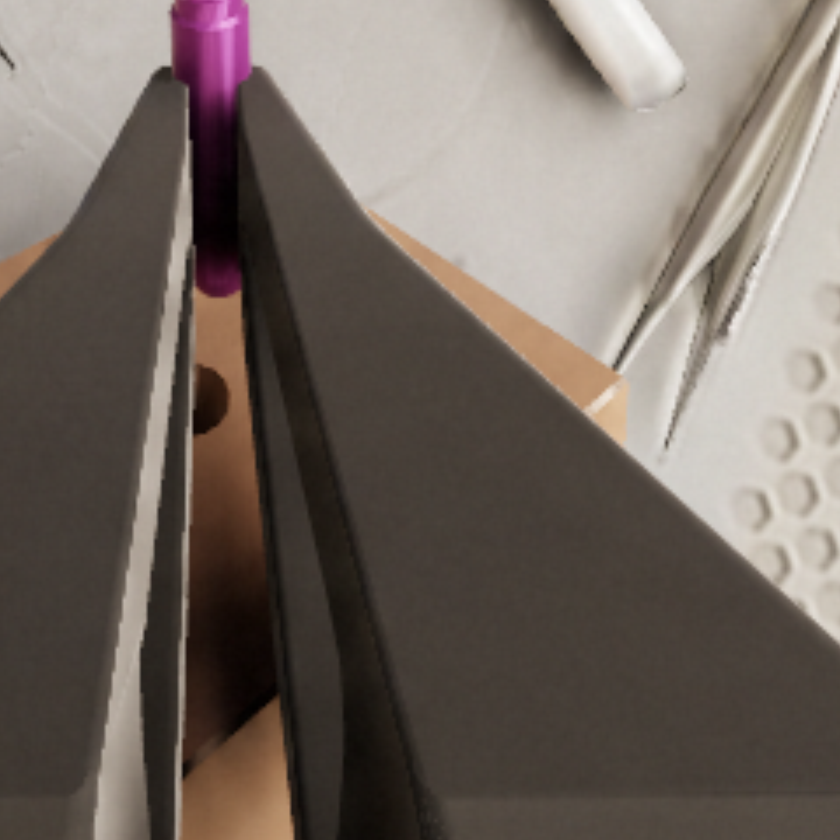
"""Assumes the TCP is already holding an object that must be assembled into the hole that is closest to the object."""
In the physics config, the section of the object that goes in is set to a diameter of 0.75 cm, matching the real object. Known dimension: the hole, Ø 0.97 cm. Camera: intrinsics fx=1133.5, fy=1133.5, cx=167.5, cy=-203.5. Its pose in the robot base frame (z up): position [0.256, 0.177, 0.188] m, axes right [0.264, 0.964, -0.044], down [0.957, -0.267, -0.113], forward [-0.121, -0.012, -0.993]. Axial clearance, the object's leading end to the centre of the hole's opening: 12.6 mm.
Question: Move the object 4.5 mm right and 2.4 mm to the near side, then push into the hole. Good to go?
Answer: Not yet. That move goes the wrong way. Move the object 4.5 mm left and 2.4 mm to the near side. Then guide it straight in.
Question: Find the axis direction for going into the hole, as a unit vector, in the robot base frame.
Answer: [0.89, -0.19, -0.41]
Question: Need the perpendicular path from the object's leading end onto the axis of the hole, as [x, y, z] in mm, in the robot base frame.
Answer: [0.1, -4.5, 2.4]
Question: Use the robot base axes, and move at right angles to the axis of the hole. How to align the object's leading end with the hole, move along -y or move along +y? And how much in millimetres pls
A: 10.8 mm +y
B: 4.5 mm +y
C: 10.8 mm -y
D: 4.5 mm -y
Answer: D
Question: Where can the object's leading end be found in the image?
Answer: [219, 279]
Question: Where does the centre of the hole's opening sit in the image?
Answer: [183, 398]
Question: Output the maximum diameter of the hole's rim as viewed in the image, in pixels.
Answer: 95 px
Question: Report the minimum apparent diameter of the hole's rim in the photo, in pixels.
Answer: 75 px
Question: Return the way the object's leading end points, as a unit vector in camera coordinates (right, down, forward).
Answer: [0.04, 0.94, 0.33]
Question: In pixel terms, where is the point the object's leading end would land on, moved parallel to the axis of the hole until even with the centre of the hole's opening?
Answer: [225, 377]
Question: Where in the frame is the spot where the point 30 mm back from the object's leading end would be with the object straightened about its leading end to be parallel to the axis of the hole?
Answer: [202, 19]
